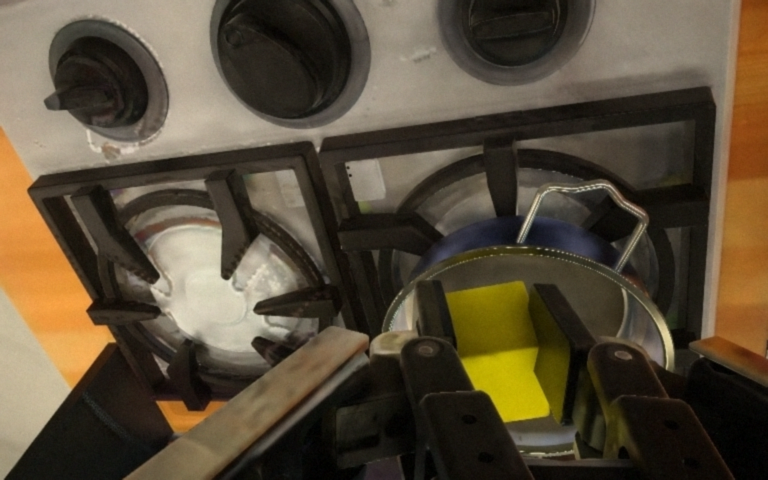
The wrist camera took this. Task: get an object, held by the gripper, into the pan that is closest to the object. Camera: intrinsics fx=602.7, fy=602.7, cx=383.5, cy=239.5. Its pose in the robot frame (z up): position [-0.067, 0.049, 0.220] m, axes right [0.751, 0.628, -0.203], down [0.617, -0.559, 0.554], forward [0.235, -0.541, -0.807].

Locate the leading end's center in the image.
x=480, y=322

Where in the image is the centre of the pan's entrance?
x=519, y=364

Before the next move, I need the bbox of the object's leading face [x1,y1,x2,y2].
[427, 278, 529, 361]

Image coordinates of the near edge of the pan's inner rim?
x=529, y=256

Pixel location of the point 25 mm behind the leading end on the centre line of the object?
x=493, y=381

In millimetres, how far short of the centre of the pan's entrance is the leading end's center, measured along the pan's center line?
9.1 mm

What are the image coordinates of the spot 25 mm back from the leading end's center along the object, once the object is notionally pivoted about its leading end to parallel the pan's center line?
x=474, y=380

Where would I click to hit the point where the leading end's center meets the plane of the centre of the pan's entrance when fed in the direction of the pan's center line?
x=482, y=303

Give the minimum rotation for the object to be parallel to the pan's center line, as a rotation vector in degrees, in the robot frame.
[8, -9, 0]

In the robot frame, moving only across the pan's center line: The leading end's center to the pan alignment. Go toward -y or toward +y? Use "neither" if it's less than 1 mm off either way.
-y

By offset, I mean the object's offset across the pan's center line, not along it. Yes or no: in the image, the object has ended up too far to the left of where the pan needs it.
Yes

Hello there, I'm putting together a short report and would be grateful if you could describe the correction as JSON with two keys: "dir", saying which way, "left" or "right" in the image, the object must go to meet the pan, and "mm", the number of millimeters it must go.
{"dir": "right", "mm": 13.6}

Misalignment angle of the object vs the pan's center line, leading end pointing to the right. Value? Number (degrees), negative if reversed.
-12

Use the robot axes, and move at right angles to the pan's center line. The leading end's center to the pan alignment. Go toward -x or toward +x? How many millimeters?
+x, 27.7 mm

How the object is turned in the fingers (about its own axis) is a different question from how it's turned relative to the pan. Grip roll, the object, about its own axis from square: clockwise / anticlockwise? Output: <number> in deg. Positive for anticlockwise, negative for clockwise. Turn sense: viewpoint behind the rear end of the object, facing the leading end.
+14

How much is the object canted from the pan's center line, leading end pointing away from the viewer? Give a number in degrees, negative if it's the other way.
-1

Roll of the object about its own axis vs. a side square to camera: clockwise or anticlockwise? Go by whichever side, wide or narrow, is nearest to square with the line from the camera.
Clockwise

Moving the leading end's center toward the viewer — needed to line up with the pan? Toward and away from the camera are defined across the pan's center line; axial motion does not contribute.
No

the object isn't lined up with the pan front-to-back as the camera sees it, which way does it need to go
back, away from the camera

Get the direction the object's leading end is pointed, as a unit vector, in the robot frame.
[-0.16, -0.14, -0.98]

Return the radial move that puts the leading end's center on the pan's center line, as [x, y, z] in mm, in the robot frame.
[27.7, -9.6, 0.0]
